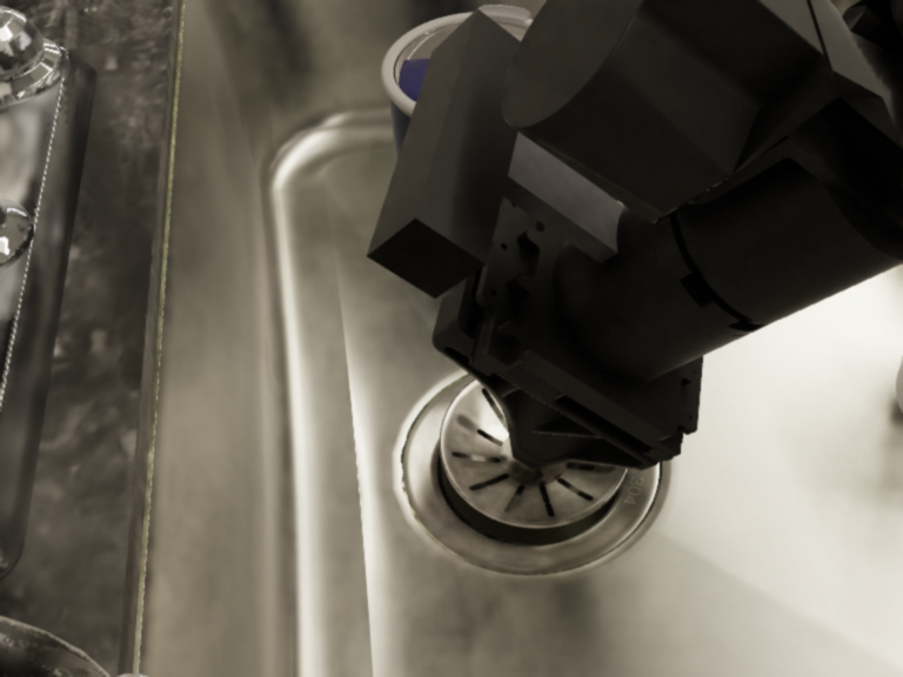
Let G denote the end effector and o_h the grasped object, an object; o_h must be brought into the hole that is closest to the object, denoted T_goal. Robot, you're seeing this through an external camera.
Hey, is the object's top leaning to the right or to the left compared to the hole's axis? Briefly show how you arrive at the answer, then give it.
Leading end at (533, 458)
10 mm back along its center line: (534, 446)
If it were straight, that would be at (533, 445)
The difference has a component of 1.2 px to the right
At about 2.29 px/mm, that's 1.2 / 2.29 = 0.5 mm
Its top leans asin(0.5 / 10) = 3° that way, so its leading end points to the left
Answer: Right

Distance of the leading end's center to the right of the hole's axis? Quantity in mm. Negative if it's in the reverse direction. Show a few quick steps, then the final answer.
Leading end at (533, 458), hole at (529, 457)
Gap along the axis ≈ 5.4 mm
Pushed straight in, it lands at (533, 465)
Its miss has a component of 3.9 px to the right
Scale that way ≈ 2.23 px/mm
Offset = 3.9 / 2.23 = 1.7 mm
Answer: 1.7

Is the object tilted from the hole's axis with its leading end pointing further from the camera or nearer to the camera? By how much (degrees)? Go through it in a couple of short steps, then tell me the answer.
Leading end at (533, 458)
10 mm back along its center line: (534, 446)
If it were straight, that would be at (533, 445)
The difference has a component of 1.6 px nearer to the camera
At about 1.86 px/mm, that's 1.6 / 1.86 = 0.9 mm
Its top leans asin(0.9 / 10) = 5° that way, so its leading end points further from the camera
Answer: 5 deg further

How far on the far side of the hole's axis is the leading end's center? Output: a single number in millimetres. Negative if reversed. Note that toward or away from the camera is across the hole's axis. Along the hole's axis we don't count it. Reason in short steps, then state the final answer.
Leading end at (533, 458), hole at (529, 457)
Gap along the axis ≈ 5.4 mm
Pushed straight in, it lands at (533, 465)
Its miss has a component of 8.1 px nearer to the camera
Scale that way ≈ 1.83 px/mm
Offset = 8.1 / 1.83 = 4.4 mm
Answer: -4.4

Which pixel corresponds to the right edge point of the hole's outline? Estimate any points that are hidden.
(665, 452)

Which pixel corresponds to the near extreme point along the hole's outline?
(535, 577)

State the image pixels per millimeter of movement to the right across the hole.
2.2

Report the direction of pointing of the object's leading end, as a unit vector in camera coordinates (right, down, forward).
[0.03, 0.60, 0.80]

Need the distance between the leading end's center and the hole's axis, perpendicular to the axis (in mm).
4.7
